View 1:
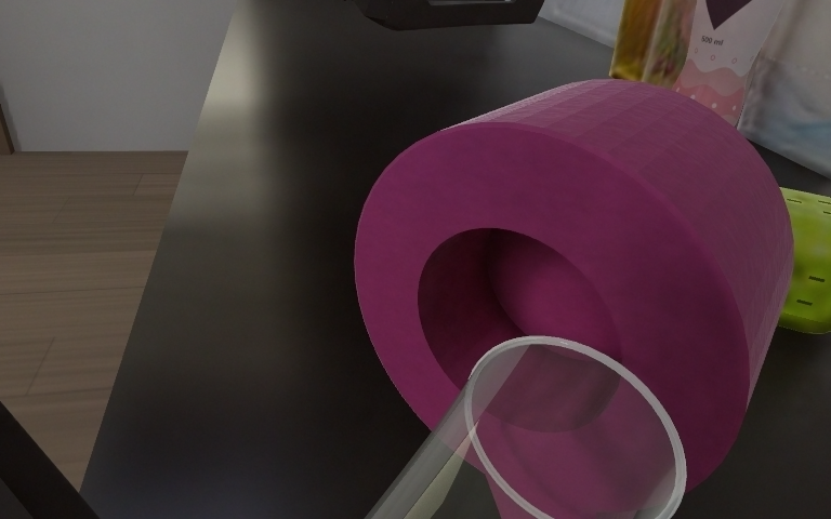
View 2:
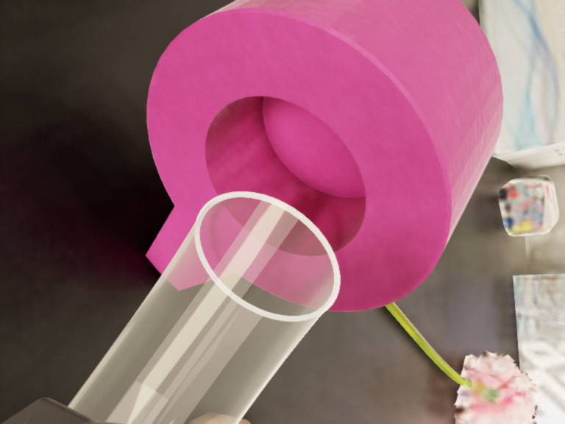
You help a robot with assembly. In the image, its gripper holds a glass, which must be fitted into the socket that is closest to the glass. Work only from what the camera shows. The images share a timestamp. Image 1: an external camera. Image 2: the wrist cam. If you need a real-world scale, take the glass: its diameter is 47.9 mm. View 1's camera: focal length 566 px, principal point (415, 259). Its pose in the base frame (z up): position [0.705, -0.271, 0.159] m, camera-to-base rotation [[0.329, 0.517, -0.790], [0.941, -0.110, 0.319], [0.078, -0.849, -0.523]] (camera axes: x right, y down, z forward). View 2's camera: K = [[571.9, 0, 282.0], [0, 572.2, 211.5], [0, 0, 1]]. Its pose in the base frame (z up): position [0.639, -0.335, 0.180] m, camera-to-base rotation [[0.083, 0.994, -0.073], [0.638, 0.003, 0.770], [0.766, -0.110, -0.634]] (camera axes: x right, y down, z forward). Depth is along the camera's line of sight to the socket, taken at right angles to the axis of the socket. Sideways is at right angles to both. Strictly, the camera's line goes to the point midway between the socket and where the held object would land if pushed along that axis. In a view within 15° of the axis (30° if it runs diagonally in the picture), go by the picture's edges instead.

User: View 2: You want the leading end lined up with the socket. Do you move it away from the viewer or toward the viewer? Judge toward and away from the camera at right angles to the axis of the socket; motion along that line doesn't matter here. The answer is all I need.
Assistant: toward
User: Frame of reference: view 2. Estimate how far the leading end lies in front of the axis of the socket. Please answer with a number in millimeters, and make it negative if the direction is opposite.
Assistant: -20.6
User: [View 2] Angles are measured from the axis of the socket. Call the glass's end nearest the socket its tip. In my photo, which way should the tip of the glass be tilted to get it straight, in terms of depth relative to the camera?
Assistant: Toward the camera
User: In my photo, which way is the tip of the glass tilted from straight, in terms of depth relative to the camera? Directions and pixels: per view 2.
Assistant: Away from the camera
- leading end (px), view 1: (564, 438)
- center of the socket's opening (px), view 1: (507, 334)
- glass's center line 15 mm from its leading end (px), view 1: (533, 481)
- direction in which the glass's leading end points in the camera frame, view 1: [0.58, -0.31, 0.75]
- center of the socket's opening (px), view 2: (280, 181)
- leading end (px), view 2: (265, 258)
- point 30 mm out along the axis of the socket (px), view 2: (220, 243)
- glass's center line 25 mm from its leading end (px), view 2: (224, 315)
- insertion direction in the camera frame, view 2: [0.49, -0.54, 0.68]
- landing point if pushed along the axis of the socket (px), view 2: (277, 243)
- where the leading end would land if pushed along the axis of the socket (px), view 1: (578, 417)
